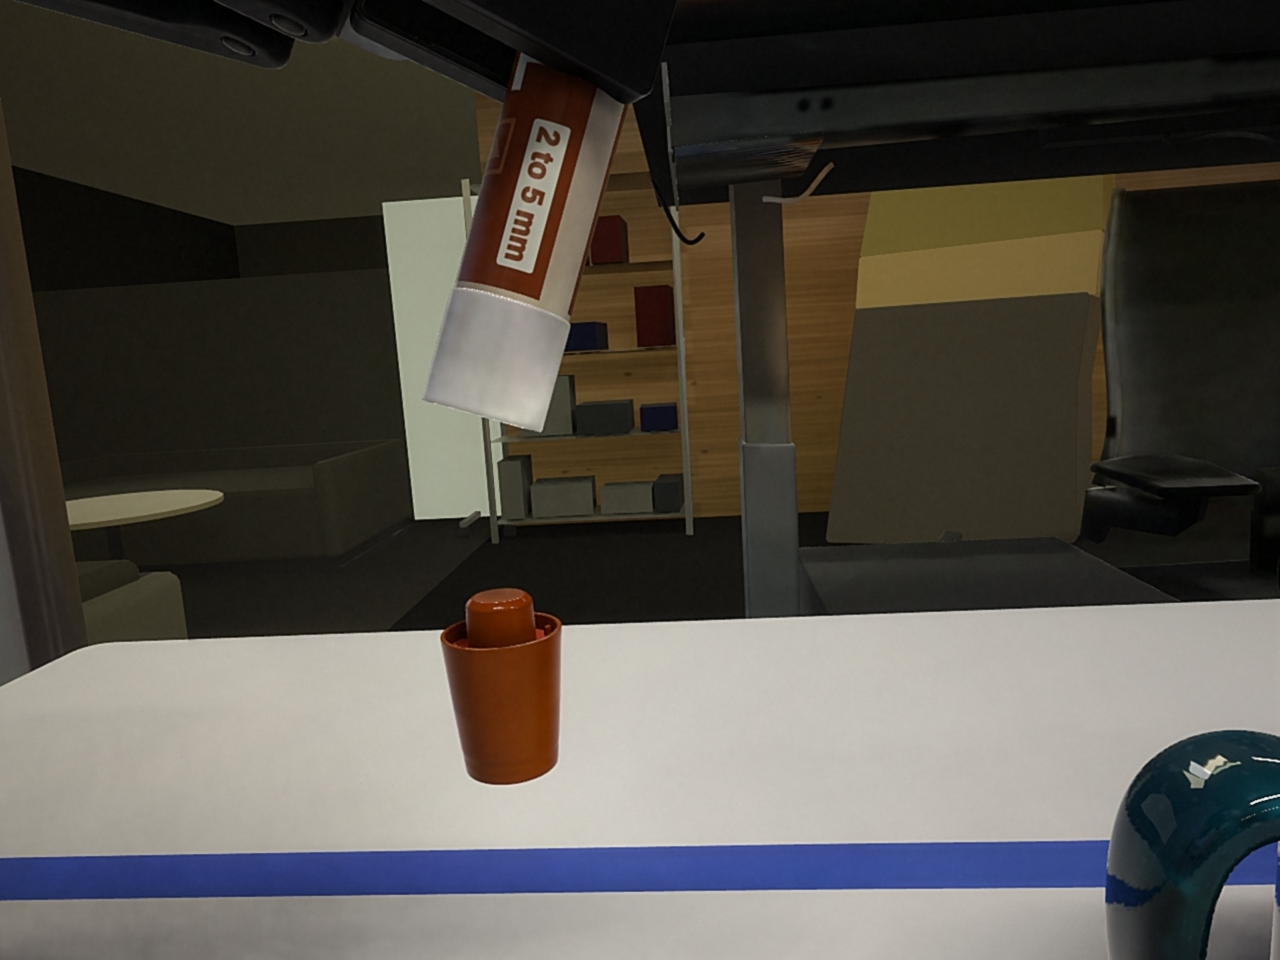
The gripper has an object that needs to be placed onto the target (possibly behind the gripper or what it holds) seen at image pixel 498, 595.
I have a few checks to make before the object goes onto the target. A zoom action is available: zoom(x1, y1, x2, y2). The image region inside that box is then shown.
zoom(140, 40, 720, 620)
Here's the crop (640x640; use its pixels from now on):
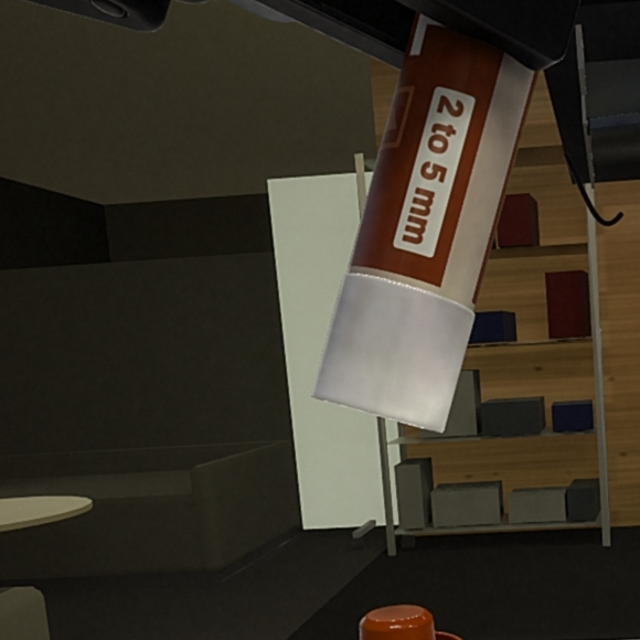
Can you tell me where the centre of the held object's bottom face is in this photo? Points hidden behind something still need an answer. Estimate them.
(377, 415)
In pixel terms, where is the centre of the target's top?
(395, 612)
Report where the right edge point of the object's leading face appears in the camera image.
(442, 433)
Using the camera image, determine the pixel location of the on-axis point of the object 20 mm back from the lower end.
(417, 270)
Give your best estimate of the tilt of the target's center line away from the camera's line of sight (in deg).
75
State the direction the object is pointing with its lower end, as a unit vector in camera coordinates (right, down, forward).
[-0.27, 0.96, 0.02]
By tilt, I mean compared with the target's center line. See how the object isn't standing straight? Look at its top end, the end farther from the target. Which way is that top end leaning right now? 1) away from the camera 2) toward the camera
1
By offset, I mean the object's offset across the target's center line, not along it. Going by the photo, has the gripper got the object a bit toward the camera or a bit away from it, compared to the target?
A bit toward the camera, 4.2 mm.
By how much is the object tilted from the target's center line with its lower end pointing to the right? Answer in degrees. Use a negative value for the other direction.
-20
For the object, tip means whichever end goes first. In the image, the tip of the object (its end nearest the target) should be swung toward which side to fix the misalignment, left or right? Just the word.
right
